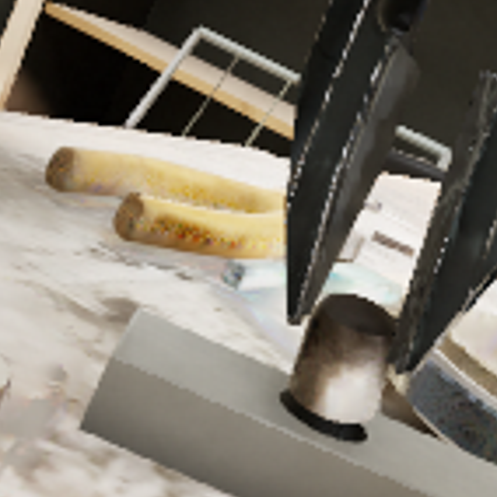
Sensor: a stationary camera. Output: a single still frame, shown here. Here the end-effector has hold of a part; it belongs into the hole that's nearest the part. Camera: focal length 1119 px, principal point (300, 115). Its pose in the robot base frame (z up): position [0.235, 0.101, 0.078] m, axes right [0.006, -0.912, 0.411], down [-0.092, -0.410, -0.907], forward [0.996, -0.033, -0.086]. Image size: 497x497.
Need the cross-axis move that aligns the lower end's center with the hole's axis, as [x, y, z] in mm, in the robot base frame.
[-0.8, 0.1, 0.0]
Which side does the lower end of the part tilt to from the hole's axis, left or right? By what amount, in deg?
right, 5 degrees
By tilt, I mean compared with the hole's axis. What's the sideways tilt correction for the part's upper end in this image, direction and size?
Right, 5°
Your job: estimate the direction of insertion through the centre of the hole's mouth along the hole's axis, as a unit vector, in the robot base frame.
[0.00, 0.00, -1.00]
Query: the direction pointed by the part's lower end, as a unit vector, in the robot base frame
[0.15, -0.12, -0.98]
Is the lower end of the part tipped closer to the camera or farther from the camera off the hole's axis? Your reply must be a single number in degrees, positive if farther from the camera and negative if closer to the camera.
10
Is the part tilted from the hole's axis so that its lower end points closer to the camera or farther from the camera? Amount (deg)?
farther, 10 degrees
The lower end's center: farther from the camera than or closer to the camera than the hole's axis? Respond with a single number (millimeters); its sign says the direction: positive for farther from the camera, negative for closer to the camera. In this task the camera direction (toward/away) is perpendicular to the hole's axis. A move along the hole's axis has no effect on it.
0.8
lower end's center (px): (331, 395)
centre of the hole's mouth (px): (323, 414)
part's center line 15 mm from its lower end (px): (357, 321)
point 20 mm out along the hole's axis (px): (369, 314)
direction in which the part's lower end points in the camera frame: [-0.29, 0.93, 0.24]
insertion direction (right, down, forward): [-0.41, 0.91, 0.09]
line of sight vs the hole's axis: 72 degrees
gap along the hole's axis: 3.6 mm
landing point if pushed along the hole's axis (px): (323, 413)
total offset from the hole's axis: 0.8 mm
